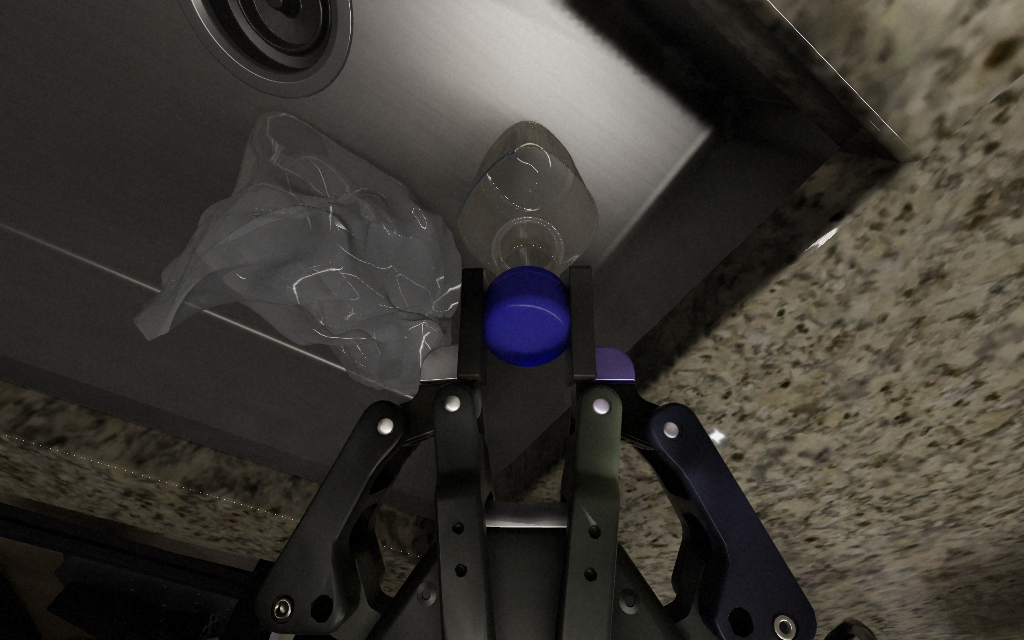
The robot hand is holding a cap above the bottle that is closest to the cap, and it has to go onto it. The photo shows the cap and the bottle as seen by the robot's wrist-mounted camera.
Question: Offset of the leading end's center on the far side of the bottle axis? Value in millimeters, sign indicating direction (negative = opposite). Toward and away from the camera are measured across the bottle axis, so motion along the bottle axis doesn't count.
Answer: 2.1

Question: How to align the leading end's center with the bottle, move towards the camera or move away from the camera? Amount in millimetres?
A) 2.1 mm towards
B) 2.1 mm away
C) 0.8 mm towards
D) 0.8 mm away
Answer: A

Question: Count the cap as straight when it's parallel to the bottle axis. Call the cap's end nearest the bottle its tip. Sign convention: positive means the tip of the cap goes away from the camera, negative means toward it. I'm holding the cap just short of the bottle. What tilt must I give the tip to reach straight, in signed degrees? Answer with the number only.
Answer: 2.6

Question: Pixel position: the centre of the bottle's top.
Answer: (527,273)

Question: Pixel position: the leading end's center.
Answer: (527,302)

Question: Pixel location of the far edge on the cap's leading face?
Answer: (527,335)

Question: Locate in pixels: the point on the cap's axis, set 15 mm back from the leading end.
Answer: (527,328)

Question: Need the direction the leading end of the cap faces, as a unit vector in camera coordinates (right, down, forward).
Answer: [0.03, -0.60, 0.80]

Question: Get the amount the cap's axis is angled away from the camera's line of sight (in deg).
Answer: 34.2°

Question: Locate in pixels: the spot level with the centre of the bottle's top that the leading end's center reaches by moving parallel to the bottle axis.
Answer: (526,278)

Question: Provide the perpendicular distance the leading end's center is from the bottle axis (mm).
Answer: 2.2 mm
